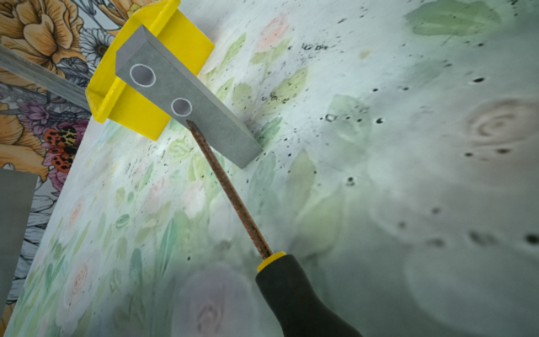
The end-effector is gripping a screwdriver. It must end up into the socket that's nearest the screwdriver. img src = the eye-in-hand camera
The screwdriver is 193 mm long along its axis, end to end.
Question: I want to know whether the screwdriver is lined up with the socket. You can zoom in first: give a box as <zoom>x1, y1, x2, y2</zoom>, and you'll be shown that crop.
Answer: <zoom>150, 70, 250, 170</zoom>
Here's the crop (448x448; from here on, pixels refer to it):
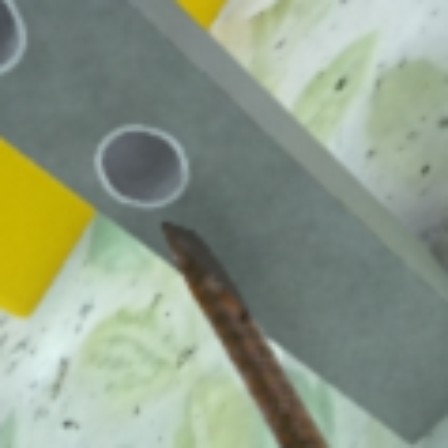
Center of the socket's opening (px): (143,167)
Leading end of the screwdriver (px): (178,228)
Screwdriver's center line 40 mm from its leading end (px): (292,425)
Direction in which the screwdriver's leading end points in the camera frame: [-0.51, -0.69, 0.51]
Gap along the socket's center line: 3.6 mm
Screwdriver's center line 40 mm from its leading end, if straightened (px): (246,393)
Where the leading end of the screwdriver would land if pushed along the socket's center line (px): (173,216)

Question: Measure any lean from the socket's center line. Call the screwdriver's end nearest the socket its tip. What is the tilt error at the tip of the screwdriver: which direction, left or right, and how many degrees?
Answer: Left, 5°

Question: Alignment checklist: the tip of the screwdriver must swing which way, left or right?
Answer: right

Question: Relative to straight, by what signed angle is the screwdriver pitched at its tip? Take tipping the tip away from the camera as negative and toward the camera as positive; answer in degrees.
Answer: +11°

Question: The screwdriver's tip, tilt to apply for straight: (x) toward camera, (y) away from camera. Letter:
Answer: y

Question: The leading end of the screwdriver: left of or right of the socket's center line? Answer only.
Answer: Right

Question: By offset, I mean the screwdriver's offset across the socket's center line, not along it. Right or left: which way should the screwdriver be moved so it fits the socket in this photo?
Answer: left

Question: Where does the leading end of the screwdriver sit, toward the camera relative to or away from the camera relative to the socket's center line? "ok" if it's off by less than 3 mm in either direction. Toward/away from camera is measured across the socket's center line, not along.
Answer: Away

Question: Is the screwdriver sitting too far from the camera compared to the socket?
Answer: Yes
